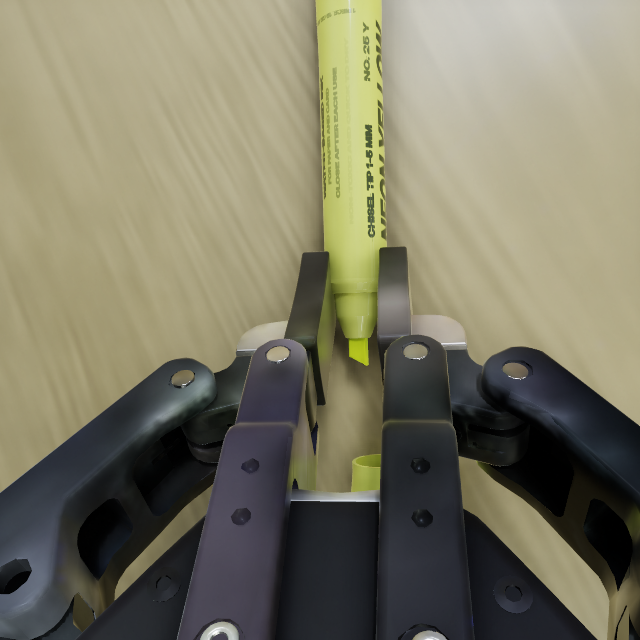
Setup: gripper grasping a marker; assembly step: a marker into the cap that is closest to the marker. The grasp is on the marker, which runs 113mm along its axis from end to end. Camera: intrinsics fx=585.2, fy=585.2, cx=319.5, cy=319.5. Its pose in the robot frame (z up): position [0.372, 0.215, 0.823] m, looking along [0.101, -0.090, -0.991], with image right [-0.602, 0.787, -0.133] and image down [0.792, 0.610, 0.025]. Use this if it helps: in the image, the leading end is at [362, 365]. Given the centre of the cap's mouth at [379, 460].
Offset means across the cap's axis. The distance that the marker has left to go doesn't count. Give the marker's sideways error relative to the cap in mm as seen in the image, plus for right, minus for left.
-3.3 mm

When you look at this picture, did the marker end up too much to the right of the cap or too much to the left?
left
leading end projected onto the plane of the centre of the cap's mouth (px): [367, 463]
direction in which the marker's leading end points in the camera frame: [0.03, 1.00, 0.02]

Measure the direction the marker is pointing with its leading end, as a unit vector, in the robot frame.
[0.78, 0.63, 0.00]

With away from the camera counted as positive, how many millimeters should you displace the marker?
2.3 mm

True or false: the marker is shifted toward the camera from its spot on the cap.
True

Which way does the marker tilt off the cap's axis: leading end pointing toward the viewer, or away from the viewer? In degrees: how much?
0°

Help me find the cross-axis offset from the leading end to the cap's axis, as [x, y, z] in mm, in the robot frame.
[-2.0, 2.4, -2.5]
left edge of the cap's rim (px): [355, 461]
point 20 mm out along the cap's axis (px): [375, 388]
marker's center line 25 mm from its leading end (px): [359, 273]
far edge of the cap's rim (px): [378, 454]
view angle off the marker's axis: 84°
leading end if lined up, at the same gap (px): [374, 363]
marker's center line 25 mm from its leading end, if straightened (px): [358, 273]

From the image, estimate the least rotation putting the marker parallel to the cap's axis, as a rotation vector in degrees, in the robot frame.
[0, 0, 1]
